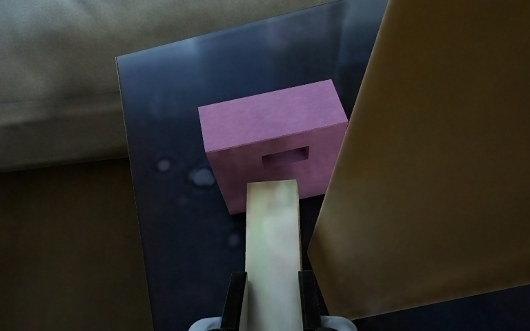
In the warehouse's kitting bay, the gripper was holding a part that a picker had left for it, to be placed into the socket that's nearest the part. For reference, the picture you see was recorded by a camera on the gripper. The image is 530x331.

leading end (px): (273, 186)
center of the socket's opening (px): (285, 157)
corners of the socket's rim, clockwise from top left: (261, 156), (309, 145), (308, 159), (263, 169)
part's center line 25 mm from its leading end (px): (273, 232)
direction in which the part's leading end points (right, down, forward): [0.00, -0.88, 0.48]
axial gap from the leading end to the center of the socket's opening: 15 mm
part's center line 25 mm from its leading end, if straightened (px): (284, 231)
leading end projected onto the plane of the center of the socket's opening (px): (266, 161)
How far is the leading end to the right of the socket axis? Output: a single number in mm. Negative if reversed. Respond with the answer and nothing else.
-10
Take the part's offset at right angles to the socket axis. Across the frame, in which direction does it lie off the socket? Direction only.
left
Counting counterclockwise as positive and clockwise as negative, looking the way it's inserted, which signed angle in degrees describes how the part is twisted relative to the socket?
5°
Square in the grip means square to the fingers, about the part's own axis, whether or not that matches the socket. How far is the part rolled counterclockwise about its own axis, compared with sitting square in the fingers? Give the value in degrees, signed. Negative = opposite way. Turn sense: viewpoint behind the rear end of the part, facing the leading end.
6
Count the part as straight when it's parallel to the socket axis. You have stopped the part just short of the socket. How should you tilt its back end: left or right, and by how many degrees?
Right, 12°
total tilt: 12 degrees
